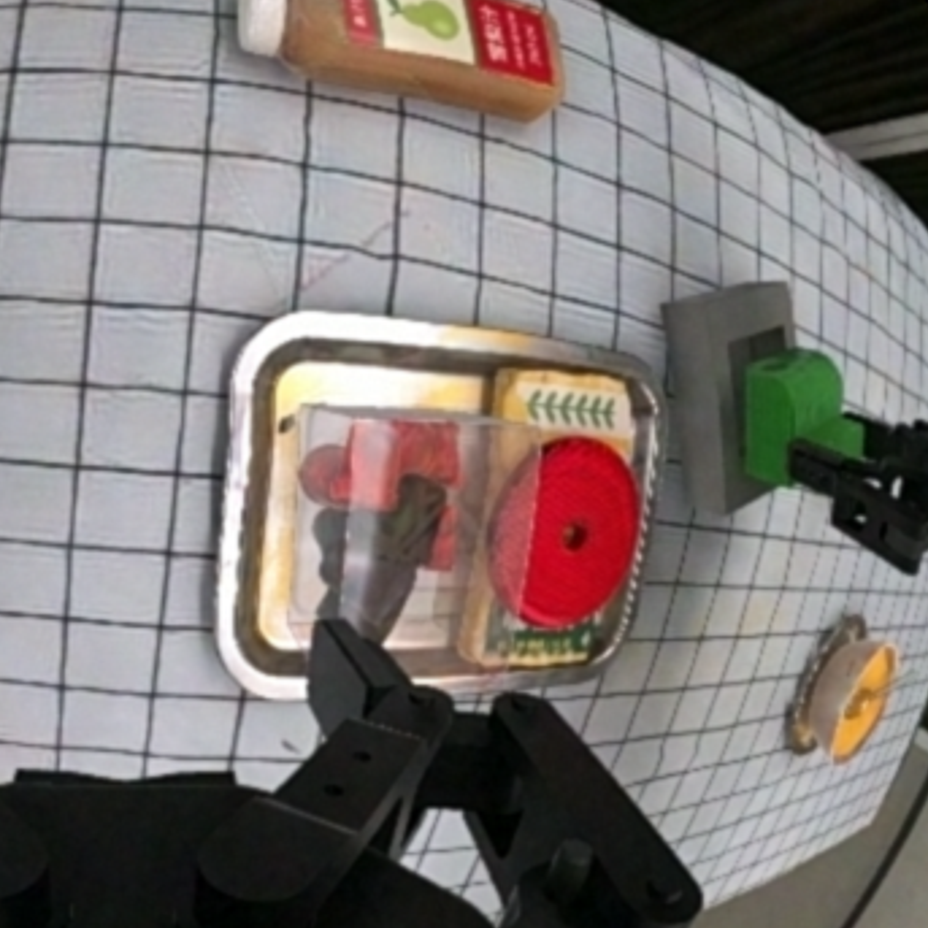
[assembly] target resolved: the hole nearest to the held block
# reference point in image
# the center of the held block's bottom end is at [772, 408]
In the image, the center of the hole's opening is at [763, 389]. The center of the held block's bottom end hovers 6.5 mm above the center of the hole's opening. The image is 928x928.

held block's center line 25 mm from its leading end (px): [803, 418]
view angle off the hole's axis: 55 degrees
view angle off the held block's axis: 59 degrees
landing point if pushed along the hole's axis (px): [764, 407]
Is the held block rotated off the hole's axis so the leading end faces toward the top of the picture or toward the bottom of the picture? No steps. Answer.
up
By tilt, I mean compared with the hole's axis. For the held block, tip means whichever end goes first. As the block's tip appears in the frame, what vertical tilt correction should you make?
Tip tilted down
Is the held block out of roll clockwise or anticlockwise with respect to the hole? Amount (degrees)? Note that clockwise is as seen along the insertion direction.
0 degrees
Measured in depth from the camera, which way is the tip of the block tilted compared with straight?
Toward the camera
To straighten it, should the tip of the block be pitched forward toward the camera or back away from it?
The tip should be pitched back away from the camera.
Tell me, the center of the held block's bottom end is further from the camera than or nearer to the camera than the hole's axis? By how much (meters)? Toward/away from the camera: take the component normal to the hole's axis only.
Unclear from this view: somewhere between 0.0080 m nearer and 0.0050 m further. I'd look again from closer, or from another side.
